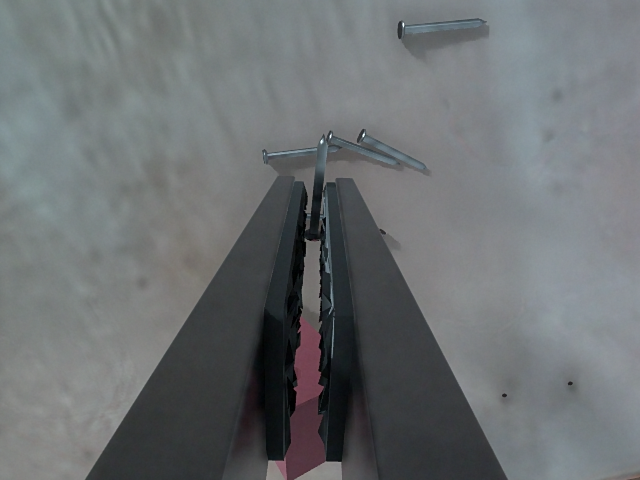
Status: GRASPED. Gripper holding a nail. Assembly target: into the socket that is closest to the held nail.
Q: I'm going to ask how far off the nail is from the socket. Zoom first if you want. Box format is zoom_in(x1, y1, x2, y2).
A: zoom_in(90, 80, 480, 470)
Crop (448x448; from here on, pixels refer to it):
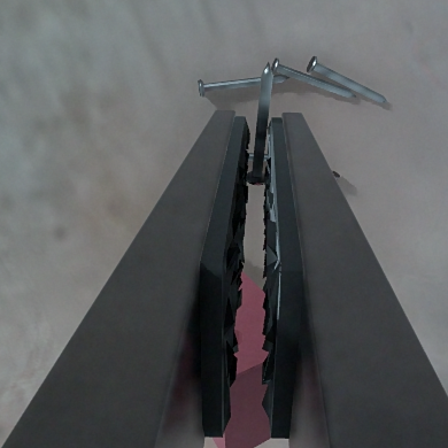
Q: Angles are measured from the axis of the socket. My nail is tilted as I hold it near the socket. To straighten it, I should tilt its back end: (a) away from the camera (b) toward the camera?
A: a
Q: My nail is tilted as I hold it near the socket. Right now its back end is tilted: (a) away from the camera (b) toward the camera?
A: b
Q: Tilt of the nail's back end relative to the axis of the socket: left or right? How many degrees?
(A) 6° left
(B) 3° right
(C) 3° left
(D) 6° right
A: D
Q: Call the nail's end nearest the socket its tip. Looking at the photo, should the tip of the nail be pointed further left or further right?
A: It should be pointed further right.
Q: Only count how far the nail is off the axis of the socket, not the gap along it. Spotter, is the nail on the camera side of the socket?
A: No
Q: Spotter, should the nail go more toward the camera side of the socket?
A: Yes
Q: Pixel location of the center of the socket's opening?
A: (230, 338)
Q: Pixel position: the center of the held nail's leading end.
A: (256, 179)
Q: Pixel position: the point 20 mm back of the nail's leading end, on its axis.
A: (266, 83)
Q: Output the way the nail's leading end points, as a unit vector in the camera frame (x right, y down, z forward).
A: [-0.10, 0.85, 0.53]
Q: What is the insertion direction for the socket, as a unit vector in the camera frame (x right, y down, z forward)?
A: [0.01, 0.93, 0.36]
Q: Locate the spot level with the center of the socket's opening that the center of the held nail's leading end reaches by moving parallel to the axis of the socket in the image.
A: (259, 308)
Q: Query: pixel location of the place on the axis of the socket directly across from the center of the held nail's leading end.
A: (222, 198)
